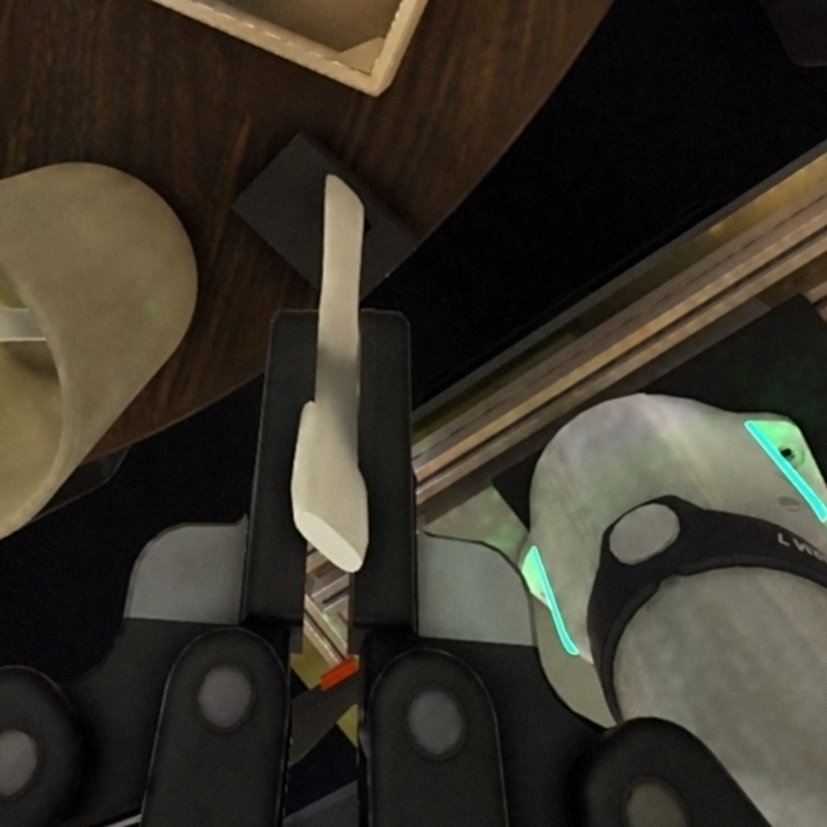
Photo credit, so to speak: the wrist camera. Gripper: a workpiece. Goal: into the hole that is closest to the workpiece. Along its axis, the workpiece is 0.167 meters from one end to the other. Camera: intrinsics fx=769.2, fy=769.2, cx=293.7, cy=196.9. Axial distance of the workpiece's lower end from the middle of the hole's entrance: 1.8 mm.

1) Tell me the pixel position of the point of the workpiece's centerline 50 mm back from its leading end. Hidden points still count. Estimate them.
(343, 231)
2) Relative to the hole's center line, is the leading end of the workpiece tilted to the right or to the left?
Left
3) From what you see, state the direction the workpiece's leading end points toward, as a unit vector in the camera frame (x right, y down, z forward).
[0.07, -0.21, 0.97]
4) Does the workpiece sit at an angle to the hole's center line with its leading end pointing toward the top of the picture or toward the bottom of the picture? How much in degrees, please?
Up, 1 degree
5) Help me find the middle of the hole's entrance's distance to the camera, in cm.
23.9 cm
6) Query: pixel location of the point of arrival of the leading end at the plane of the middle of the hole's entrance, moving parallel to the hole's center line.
(345, 189)
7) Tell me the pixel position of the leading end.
(345, 190)
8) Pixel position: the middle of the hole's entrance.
(346, 213)
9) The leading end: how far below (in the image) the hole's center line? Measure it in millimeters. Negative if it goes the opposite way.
-7.8
